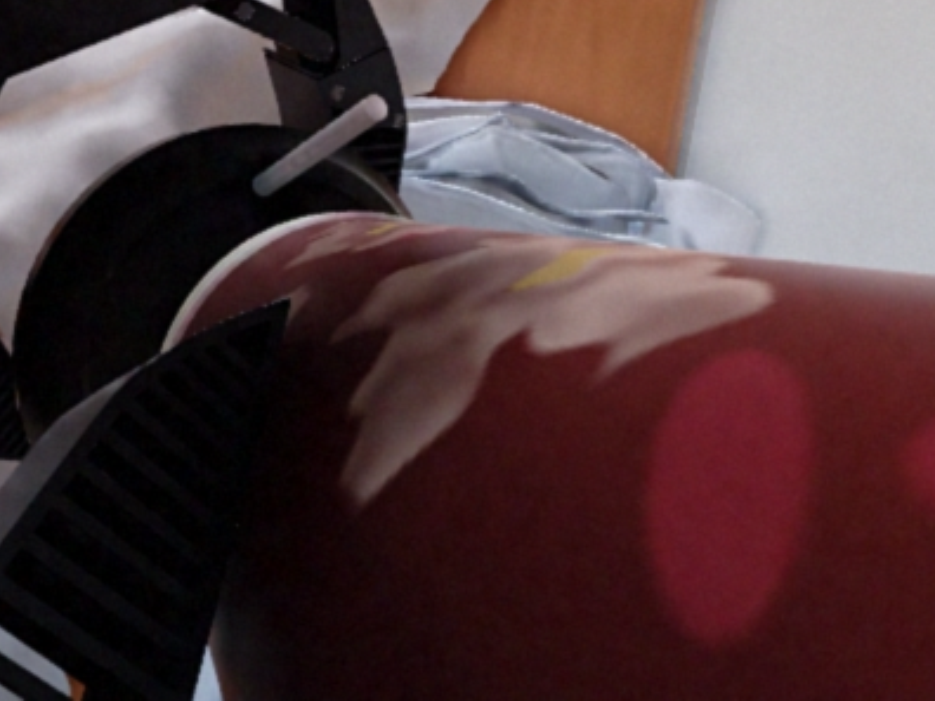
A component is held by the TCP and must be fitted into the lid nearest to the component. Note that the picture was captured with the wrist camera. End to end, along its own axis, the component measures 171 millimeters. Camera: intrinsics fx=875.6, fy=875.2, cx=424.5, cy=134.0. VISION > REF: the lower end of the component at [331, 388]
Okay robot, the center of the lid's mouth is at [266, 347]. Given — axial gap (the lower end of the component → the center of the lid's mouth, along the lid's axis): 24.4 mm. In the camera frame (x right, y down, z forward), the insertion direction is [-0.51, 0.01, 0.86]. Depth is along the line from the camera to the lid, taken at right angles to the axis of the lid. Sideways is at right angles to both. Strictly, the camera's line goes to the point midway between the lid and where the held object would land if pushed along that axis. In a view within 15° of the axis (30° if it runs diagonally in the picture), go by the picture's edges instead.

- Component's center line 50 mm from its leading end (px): [461, 493]
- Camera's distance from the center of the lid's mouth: 18.7 cm
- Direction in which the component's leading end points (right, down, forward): [-0.44, -0.02, 0.90]
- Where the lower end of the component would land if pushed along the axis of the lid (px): [282, 359]
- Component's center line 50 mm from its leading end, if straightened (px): [487, 478]

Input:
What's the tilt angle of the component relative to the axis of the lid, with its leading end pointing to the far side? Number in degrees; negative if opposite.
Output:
3

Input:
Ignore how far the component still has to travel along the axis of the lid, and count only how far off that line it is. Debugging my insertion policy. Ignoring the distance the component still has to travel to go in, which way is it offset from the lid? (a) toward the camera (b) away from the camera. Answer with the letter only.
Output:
b

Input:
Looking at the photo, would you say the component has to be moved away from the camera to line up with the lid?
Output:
No

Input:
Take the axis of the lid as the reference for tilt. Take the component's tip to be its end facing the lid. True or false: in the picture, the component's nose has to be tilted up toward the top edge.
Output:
False

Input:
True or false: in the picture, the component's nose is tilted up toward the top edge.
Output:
True
